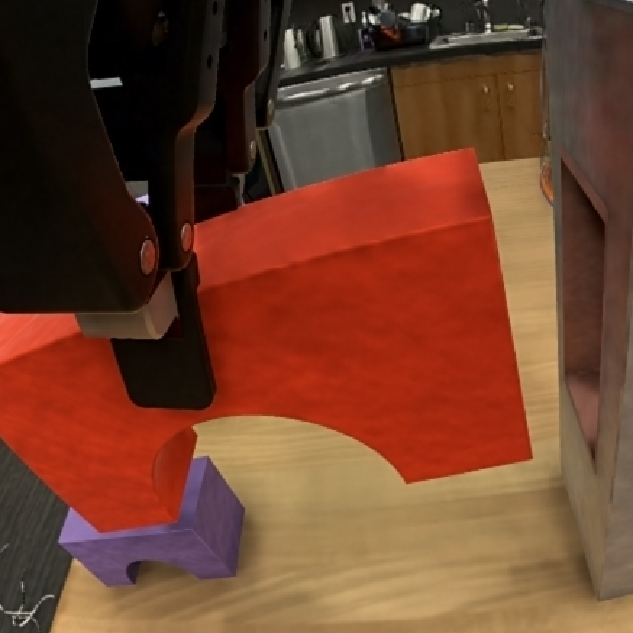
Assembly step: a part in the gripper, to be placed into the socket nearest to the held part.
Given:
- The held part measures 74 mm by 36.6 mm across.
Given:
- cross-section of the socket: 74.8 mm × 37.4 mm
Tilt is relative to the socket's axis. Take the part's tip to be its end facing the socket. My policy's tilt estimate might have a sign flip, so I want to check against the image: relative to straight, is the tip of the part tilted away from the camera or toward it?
The tip is tilted toward the camera.

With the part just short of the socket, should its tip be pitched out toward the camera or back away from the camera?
Back away from the camera

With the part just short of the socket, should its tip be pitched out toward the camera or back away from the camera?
Back away from the camera

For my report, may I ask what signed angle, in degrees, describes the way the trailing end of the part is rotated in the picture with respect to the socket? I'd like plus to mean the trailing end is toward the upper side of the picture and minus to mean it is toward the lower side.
-2°

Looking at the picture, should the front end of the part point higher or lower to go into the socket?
lower

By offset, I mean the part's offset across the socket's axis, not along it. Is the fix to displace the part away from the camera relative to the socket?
Yes

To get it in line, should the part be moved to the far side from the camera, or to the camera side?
To the far side from the camera, 4.1 mm.

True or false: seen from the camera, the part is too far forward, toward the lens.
True

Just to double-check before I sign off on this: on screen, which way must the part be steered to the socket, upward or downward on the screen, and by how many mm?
Downward, 4.5 mm

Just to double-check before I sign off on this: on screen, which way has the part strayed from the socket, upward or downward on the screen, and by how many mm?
Upward, 4.5 mm
